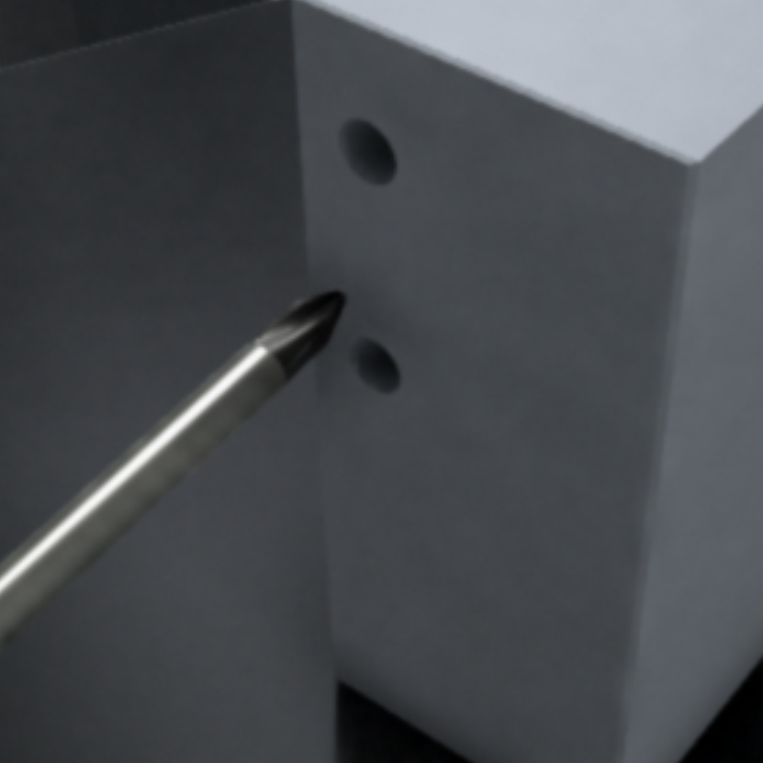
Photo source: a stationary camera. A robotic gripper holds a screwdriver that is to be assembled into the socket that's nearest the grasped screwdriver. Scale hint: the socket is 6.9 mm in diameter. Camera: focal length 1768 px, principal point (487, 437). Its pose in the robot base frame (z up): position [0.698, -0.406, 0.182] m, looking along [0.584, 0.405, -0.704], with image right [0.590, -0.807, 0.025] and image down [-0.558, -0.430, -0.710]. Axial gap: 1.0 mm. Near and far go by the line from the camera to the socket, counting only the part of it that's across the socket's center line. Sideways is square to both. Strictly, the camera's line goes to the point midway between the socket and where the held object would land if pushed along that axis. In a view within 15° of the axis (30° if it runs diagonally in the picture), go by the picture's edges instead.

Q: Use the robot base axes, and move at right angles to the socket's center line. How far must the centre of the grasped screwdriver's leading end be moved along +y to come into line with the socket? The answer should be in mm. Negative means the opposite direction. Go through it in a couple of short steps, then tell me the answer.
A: Move toward the bottom of the picture ≈ 7.5 mm, along [0.00, -0.80, -0.59]
Move to the far side ≈ 5.0 mm, along [0.00, 0.59, -0.80]
y: 7.5 × -0.8 + 5.0 × 0.59 = -3.1 mm
Answer: -3.1

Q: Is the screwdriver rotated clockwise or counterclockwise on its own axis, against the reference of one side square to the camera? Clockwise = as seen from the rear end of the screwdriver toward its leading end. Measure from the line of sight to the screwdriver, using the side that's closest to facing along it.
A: counterclockwise

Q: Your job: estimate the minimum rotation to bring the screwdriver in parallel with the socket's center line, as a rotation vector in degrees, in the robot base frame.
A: [0, 0, -4]

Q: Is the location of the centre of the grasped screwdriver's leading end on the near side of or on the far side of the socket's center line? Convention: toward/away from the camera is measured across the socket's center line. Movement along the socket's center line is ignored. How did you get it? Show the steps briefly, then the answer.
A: Leading end at (342, 295), socket at (374, 365)
Gap along the axis ≈ 1.0 mm
Pushed straight in, it lands at (349, 290)
Its miss has a component of 28.4 px to the near side
Scale that way ≈ 5.62 px/mm
Offset = 28.4 / 5.62 = 5.1 mm
Answer: near side

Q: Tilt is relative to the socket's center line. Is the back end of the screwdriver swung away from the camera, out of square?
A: No

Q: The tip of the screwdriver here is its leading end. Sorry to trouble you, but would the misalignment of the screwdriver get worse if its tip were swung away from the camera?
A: Yes

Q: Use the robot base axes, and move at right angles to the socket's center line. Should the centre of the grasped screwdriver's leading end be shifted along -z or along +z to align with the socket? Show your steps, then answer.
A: Move toward the bottom of the picture ≈ 7.5 mm, along [0.00, -0.80, -0.59]
Move to the far side ≈ 5.0 mm, along [0.00, 0.59, -0.80]
z: 7.5 × -0.59 + 5.0 × -0.8 = -8.4 mm
Answer: -z

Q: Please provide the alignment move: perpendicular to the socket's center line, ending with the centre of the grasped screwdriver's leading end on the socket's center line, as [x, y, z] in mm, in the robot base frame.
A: [0.0, -3.0, -8.5]

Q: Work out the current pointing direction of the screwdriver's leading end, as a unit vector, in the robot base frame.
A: [1.00, 0.06, -0.01]

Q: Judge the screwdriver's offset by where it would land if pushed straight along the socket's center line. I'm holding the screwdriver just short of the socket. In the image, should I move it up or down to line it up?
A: down

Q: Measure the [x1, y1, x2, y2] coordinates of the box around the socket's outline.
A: [348, 336, 400, 393]

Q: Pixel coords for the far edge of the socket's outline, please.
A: (359, 376)

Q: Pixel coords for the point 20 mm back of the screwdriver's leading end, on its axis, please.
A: (216, 409)

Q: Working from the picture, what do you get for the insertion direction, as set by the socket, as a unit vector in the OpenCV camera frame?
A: [0.59, -0.56, 0.58]

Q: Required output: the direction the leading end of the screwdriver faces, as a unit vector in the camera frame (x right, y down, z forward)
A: [0.54, -0.58, 0.61]

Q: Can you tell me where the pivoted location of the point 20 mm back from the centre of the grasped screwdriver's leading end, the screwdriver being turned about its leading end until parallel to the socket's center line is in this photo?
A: (206, 404)

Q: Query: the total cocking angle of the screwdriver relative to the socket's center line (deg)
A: 4
